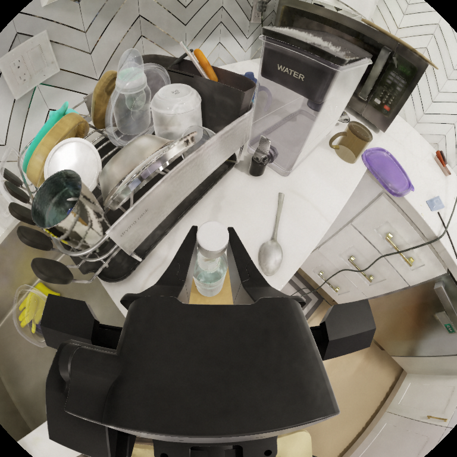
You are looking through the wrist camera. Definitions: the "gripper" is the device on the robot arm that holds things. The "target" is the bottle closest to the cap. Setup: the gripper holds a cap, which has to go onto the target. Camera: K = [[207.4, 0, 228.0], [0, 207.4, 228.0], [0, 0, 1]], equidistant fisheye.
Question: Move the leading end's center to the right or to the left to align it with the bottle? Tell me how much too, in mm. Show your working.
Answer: Leading end at (212, 244), bottle at (208, 254)
Gap along the axis ≈ 10.4 mm
Pushed straight on, it lands at (212, 248)
Its miss has a component of 3.7 px to the right
Scale that way ≈ 1.22 px/mm
Offset = 3.7 / 1.22 = 3.0 mm
Final answer: Left, 3.0 mm
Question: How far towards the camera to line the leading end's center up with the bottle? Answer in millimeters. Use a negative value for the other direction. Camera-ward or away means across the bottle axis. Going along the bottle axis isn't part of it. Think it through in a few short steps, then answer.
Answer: Leading end at (212, 244), bottle at (208, 254)
Gap along the axis ≈ 10.4 mm
Pushed straight on, it lands at (212, 248)
Its miss has a component of 5.8 px further from the camera
Scale that way ≈ 1.16 px/mm
Offset = 5.8 / 1.16 = 5.0 mm
Final answer: 5.0
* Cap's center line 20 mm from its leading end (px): (212, 235)
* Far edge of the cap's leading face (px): (212, 230)
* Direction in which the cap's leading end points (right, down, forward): [-0.09, 0.37, 0.92]
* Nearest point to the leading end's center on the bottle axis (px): (208, 250)
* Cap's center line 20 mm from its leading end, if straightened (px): (212, 234)
